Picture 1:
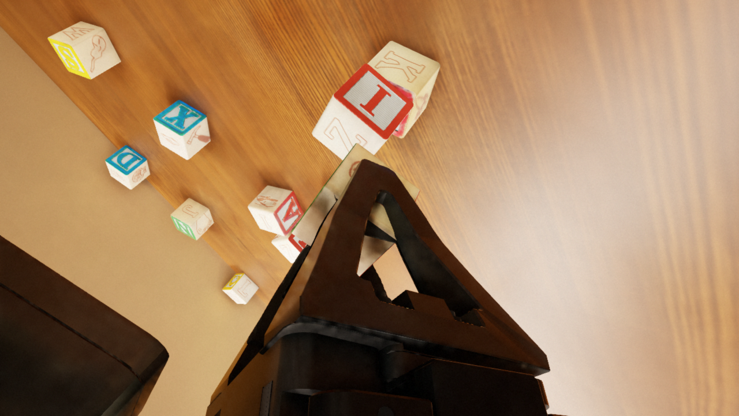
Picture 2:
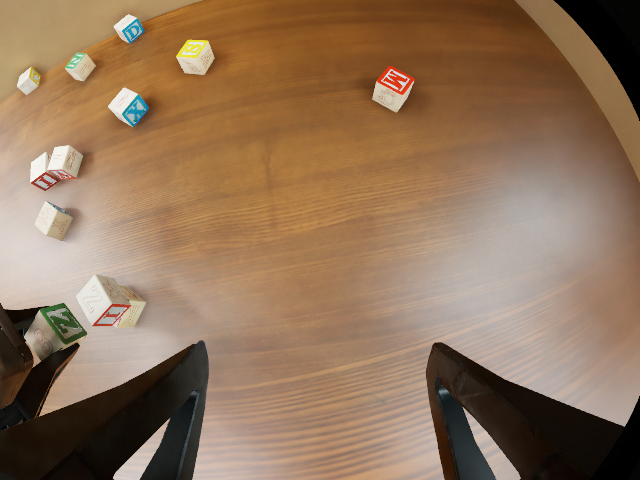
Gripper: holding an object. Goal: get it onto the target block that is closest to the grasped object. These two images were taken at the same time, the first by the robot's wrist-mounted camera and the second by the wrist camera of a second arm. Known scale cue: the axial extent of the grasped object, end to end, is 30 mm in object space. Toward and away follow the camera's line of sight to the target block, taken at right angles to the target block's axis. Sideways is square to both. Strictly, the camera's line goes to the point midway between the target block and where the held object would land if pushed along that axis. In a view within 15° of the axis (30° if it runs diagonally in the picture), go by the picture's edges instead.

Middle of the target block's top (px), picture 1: x=345, y=137
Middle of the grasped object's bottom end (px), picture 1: x=370, y=188
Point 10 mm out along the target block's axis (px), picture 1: x=334, y=150
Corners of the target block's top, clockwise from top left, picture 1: x=332, y=95, x=386, y=140, x=357, y=173, x=310, y=134
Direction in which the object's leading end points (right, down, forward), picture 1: [0.33, -0.59, 0.74]
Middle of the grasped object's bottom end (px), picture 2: x=67, y=330
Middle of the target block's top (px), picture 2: x=92, y=300
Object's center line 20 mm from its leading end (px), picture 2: x=51, y=336
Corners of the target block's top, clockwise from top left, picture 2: x=94, y=273, x=112, y=303, x=91, y=326, x=74, y=296
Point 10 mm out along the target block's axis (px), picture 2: x=84, y=299
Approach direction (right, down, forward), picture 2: [0.00, 0.22, 0.98]
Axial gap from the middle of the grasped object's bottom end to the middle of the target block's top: 23 mm
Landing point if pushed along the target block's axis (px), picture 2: x=86, y=329
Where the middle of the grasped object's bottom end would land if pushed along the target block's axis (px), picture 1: x=396, y=153
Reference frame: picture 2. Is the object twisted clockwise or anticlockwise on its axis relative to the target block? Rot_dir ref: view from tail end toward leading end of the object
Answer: Anticlockwise
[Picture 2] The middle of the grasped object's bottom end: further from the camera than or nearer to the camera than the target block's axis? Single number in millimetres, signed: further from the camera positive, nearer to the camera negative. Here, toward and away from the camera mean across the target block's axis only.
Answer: 8
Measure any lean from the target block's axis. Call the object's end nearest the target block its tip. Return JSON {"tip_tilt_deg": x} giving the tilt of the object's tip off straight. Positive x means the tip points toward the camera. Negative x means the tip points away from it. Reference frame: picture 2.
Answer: {"tip_tilt_deg": -7}
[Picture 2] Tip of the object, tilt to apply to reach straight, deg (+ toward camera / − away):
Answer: 7°
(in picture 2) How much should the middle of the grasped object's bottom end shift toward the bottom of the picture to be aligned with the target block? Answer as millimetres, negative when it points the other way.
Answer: -24
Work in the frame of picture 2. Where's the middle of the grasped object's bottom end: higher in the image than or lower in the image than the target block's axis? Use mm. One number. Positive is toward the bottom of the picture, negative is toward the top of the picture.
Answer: 24
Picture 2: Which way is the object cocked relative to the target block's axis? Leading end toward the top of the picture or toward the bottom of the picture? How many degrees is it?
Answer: Up, 12°
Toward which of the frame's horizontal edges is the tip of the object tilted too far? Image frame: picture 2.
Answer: Toward the top edge
